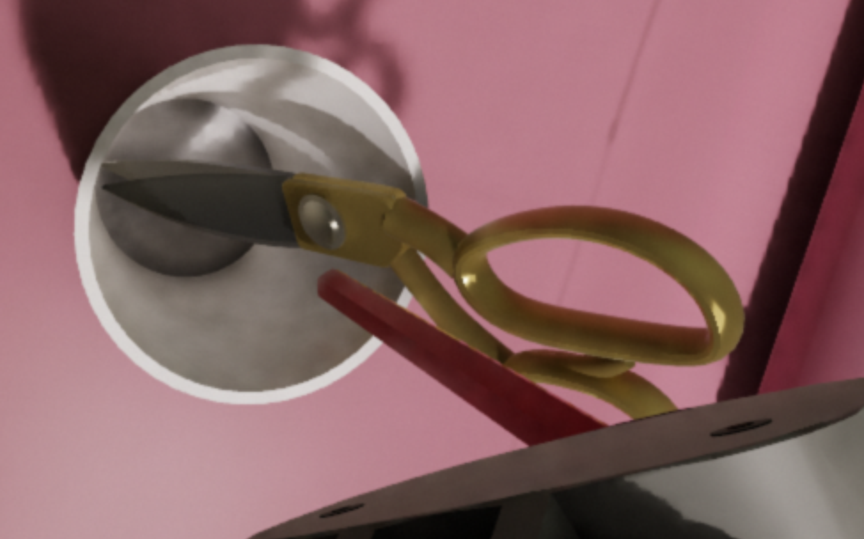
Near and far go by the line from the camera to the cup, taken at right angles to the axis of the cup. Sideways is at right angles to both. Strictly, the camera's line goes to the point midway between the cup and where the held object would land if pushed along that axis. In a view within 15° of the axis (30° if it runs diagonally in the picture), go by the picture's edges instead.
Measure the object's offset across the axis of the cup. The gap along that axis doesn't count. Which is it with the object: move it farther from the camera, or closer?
Move it closer to the camera, 21.9 mm.

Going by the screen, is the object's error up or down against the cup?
The error is down on the screen.

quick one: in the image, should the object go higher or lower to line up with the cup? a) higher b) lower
a

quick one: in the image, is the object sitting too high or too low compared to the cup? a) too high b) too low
b
